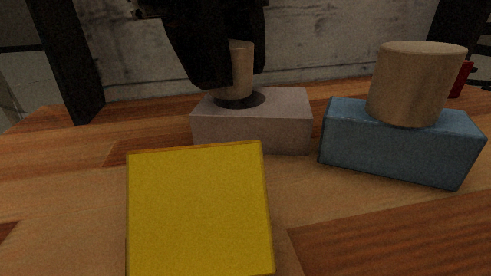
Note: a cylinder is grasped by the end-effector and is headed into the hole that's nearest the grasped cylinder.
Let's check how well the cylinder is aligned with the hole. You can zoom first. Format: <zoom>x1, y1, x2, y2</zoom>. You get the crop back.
<zoom>170, 10, 300, 140</zoom>
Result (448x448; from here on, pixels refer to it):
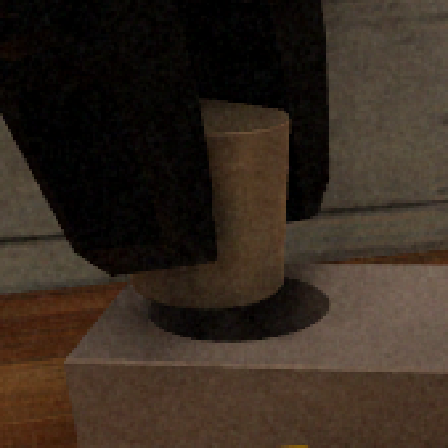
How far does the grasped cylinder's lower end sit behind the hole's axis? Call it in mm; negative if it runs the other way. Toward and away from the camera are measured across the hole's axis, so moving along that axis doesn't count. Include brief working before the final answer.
Bottom at (207,279), hole at (239,304)
Gap along the axis ≈ 2.2 mm
Pushed straight in, it lands at (208,291)
Its miss has a component of 15.4 px away from the viewer
Scale that way ≈ 1.94 px/mm
Offset = 15.4 / 1.94 = 7.9 mm
Answer: 7.9
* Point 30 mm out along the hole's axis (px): (229,128)
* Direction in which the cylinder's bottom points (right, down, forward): [-0.02, 0.84, 0.55]
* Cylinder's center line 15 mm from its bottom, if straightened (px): (201,198)
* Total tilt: 4°
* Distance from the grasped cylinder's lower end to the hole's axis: 9.7 mm
